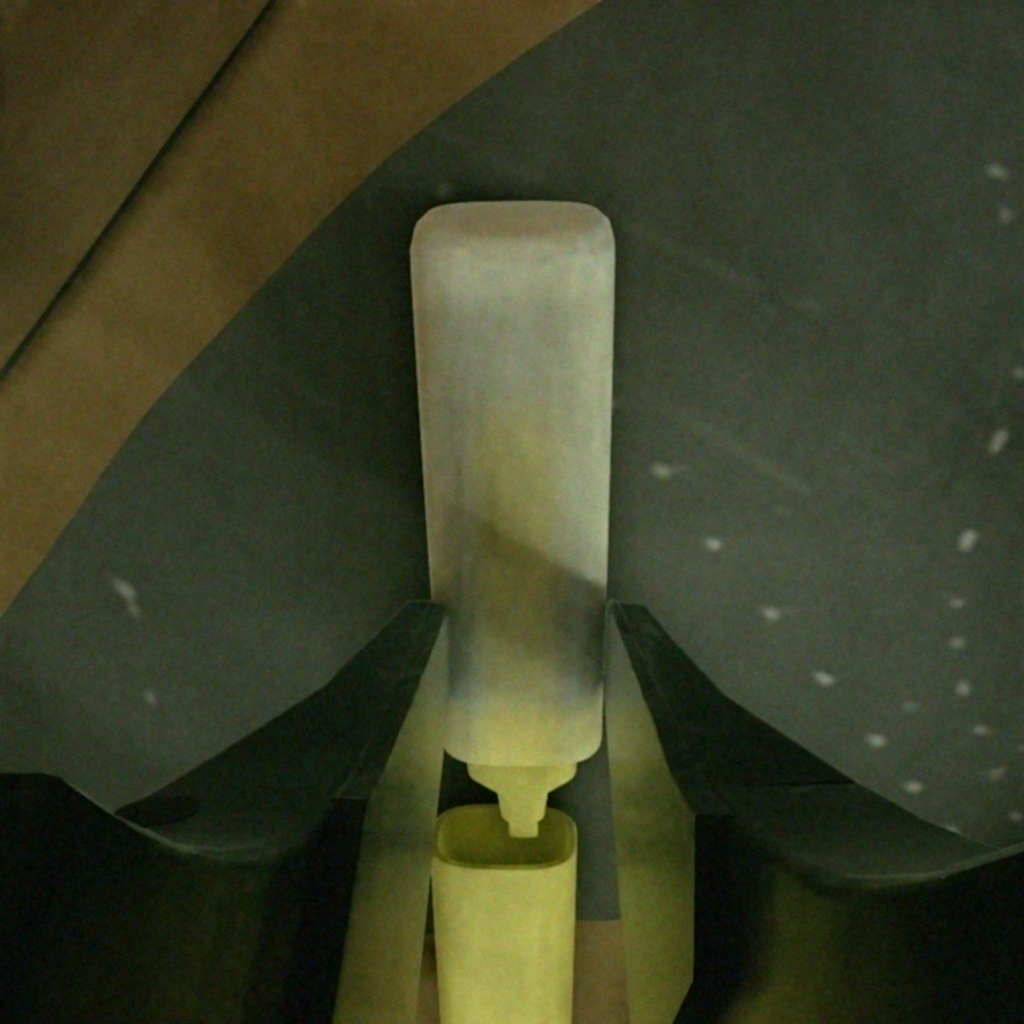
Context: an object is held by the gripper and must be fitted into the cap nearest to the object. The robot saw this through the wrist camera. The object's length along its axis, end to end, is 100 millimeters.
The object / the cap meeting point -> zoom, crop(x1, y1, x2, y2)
crop(410, 630, 720, 940)
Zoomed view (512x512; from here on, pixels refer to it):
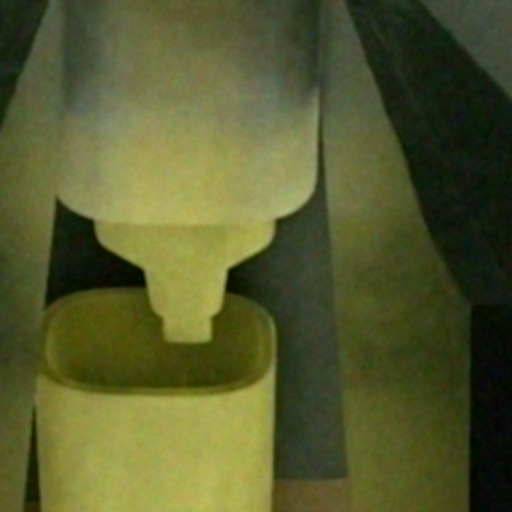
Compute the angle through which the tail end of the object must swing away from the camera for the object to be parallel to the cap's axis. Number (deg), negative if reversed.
8
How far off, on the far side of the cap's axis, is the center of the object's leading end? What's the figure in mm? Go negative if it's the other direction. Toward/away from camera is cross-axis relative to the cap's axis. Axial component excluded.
-2.4
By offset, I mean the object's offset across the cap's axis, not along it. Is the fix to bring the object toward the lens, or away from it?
Away from the lens, 2.4 mm.
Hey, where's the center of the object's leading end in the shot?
x=187, y=337
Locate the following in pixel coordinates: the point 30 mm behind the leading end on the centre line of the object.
x=183, y=102
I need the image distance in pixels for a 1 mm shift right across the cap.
10.2
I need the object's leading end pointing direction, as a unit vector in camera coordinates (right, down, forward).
[0.02, 0.84, 0.54]
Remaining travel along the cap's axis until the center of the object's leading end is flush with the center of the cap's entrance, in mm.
2.3 mm
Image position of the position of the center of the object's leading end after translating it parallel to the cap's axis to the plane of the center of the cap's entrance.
x=187, y=356
